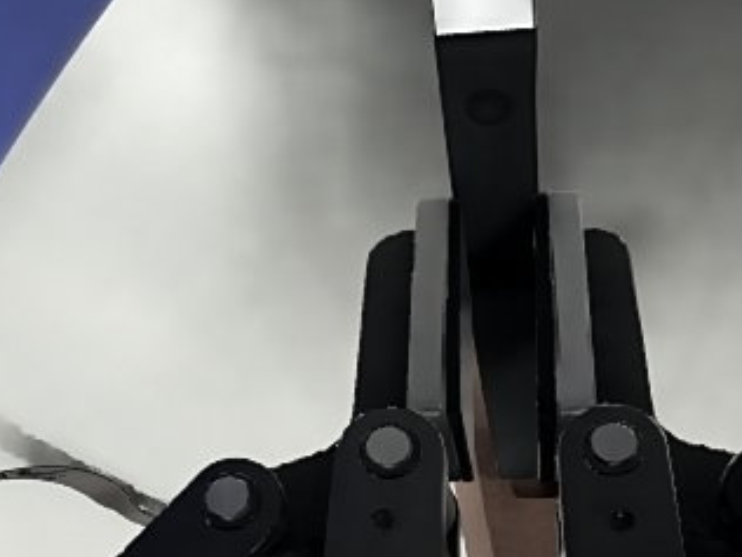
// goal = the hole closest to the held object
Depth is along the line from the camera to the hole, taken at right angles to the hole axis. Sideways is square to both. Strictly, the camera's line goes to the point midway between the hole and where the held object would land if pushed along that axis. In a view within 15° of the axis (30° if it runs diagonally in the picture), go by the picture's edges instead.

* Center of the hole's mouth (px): x=547, y=479
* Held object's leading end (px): x=520, y=475
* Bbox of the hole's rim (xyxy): [507, 457, 585, 499]
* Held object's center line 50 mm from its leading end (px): x=510, y=340
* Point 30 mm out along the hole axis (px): x=574, y=418
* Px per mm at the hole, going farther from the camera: 3.8
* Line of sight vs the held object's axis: 28.6°
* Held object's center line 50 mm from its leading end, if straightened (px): x=564, y=357
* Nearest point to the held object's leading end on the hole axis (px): x=549, y=473
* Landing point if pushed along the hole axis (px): x=518, y=480
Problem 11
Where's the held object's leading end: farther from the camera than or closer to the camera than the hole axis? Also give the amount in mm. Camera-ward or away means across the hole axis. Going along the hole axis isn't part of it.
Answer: Closer, 3.1 mm
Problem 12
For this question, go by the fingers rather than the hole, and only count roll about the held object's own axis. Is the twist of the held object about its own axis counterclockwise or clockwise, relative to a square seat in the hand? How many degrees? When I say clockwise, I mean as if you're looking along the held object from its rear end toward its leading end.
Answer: Counterclockwise, 2.3°
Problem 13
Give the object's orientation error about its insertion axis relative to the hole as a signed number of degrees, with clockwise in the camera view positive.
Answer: 7.1°
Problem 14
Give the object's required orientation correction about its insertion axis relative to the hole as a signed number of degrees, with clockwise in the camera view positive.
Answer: -7.1°
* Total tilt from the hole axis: 11.4°
